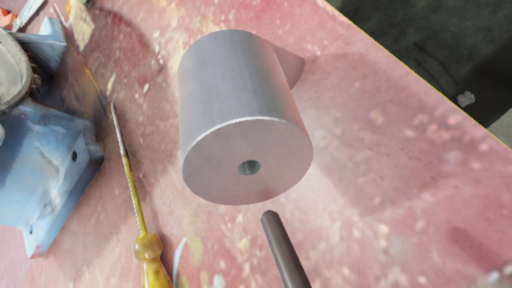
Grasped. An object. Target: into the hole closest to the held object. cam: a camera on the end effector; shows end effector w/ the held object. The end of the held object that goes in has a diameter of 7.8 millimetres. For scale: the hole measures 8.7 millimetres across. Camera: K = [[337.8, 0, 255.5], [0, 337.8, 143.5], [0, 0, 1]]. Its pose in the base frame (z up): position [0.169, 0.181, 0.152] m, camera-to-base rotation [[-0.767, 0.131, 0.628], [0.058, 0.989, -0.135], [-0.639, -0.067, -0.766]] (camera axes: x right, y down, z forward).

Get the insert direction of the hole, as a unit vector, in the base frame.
[0.47, -0.81, -0.36]
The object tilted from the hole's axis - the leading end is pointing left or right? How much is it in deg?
Left, 8°
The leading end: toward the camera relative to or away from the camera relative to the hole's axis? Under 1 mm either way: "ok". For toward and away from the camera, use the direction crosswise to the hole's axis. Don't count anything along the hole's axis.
Away
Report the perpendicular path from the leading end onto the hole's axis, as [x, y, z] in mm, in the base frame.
[0.2, -2.0, 4.8]
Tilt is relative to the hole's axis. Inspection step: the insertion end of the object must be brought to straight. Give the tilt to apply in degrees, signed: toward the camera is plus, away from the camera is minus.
2°
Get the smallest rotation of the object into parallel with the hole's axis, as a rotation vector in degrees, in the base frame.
[2, 4, -7]
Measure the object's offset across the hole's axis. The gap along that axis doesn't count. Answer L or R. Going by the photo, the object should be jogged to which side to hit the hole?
L
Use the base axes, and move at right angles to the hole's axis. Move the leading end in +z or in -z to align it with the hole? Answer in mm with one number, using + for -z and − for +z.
-4.8
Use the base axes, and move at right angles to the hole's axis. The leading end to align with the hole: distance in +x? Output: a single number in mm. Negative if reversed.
+0.2
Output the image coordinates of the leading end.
(267, 213)
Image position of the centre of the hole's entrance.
(249, 168)
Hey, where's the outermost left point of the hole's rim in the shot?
(237, 170)
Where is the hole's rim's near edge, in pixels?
(247, 160)
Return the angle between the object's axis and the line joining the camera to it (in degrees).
57°
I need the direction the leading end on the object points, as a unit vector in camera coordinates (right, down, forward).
[-0.30, -0.65, 0.69]
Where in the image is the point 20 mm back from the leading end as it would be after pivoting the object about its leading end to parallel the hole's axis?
(280, 270)
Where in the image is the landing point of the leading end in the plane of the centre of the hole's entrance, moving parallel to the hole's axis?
(258, 173)
